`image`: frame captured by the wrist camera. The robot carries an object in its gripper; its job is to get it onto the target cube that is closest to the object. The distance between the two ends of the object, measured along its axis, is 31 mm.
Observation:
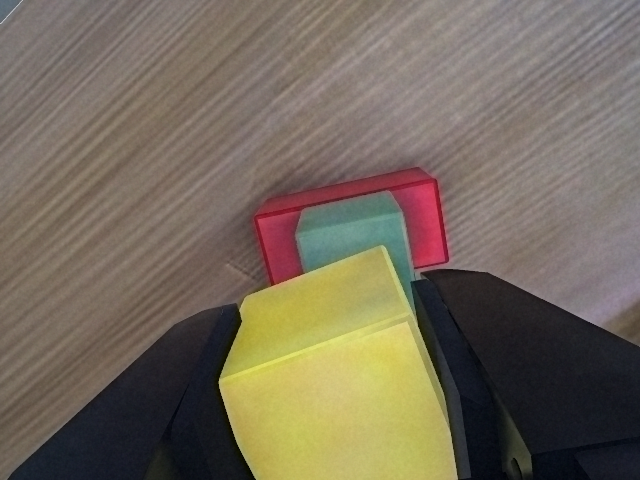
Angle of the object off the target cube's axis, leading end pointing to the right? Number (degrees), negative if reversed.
-1

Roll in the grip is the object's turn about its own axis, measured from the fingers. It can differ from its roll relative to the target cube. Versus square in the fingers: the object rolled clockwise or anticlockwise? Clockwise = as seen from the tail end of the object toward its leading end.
Anticlockwise

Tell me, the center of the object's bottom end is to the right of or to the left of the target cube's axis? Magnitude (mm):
Left, 5.4 mm

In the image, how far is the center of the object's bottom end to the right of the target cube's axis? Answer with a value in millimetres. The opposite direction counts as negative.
-5.4

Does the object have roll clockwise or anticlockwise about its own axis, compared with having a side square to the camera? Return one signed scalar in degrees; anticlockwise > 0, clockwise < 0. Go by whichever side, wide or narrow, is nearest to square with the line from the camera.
18

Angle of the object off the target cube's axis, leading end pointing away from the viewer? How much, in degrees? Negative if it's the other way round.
0

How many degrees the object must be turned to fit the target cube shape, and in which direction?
9° clockwise

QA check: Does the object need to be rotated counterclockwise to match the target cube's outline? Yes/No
No
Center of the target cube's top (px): (359, 273)
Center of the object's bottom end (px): (340, 333)
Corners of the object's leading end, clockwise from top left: (243, 295), (383, 242), (432, 369), (301, 414)
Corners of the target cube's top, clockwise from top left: (292, 233), (403, 209), (422, 312), (318, 333)
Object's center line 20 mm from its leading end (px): (343, 393)
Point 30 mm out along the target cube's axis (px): (366, 325)
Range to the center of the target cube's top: 12.5 cm
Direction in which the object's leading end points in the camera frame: [0.01, -0.28, 0.96]
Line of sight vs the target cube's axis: 21 degrees
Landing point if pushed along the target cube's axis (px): (338, 274)
